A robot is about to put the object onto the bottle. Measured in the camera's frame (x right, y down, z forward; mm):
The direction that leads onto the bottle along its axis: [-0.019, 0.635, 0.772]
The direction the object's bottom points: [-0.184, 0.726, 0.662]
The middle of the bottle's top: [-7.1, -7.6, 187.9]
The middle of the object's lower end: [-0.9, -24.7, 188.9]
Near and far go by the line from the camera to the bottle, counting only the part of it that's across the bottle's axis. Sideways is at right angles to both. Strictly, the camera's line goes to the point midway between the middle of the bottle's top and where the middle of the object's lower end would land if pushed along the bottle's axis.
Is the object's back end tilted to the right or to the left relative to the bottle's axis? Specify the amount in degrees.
right, 10 degrees

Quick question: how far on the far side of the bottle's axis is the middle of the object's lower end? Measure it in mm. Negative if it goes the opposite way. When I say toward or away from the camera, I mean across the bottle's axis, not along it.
14

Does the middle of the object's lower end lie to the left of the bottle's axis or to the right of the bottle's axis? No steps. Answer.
right

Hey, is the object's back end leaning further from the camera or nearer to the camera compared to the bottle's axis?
further
